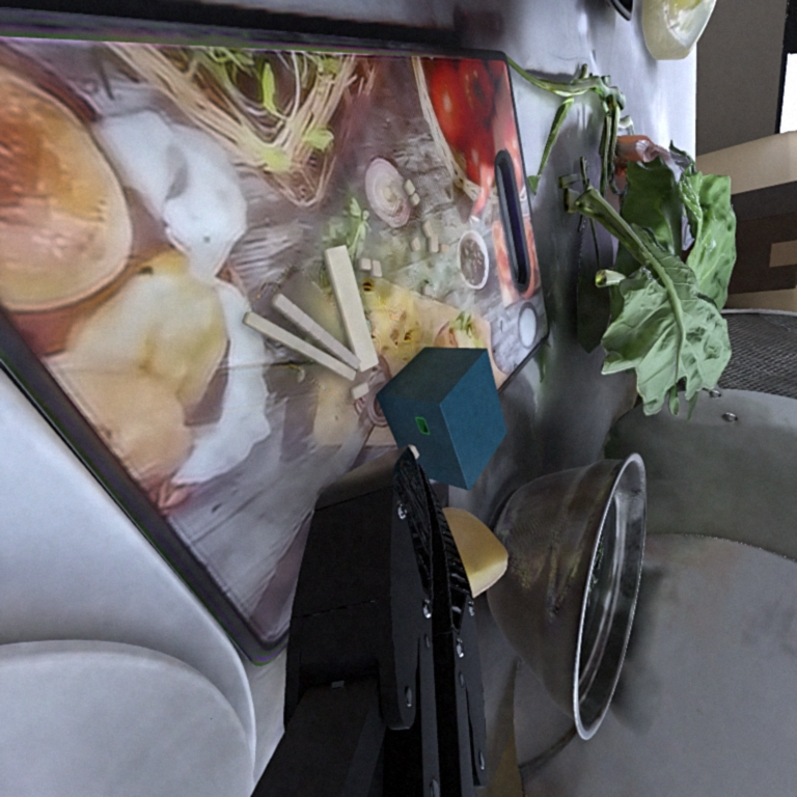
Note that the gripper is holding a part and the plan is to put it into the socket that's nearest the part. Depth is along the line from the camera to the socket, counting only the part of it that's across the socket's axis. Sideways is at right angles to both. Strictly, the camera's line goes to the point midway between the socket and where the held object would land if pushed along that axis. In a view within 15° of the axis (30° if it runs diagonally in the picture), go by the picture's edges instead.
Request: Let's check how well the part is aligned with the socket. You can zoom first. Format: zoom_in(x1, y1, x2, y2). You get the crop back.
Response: zoom_in(360, 390, 470, 500)
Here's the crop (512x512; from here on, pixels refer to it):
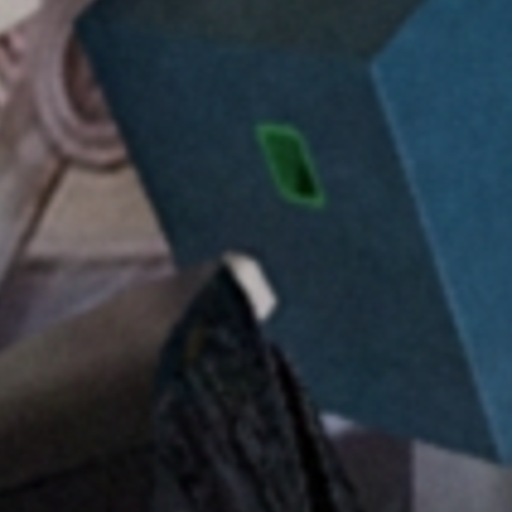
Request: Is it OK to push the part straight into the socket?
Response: No. Tilt the part's back end 8.3° closer to the camera, pivoting on its leading end. Move the part 4 mm left and 2 mm closer to the camera. Then guide it straight in.
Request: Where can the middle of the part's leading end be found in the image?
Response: [252, 274]
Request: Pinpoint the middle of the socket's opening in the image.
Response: [290, 165]
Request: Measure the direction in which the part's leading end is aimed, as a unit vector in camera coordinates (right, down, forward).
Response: [0.61, -0.65, 0.45]
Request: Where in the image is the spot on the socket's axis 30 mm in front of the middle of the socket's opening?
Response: [106, 382]
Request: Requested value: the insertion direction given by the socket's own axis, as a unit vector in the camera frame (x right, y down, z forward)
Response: [0.57, -0.59, 0.57]
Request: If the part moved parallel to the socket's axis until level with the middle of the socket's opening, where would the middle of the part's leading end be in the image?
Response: [314, 199]
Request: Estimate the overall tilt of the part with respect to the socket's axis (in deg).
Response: 8.3
